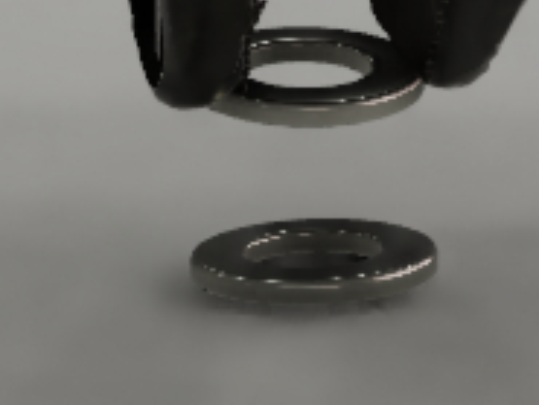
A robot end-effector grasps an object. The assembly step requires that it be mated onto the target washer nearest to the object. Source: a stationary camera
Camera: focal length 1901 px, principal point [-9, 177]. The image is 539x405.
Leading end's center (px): [303, 84]
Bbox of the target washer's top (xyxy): [188, 215, 438, 280]
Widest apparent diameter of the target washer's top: 250 px
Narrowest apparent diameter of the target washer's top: 64 px
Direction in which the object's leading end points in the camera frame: [0.04, 0.92, 0.39]
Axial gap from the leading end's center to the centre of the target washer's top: 12 mm
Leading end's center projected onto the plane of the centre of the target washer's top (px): [309, 219]
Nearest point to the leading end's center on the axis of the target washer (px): [305, 104]
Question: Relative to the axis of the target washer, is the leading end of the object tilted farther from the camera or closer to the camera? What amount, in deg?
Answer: Farther, 10.1 deg
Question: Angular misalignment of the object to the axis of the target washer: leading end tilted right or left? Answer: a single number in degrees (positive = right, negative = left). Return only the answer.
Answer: -3.7
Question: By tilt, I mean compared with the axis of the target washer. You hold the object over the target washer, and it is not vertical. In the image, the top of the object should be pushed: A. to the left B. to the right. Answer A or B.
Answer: A
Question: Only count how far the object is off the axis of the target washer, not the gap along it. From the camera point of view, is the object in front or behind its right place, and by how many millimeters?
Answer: Behind, 9 mm
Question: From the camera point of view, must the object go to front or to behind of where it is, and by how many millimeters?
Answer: To front, 9 mm
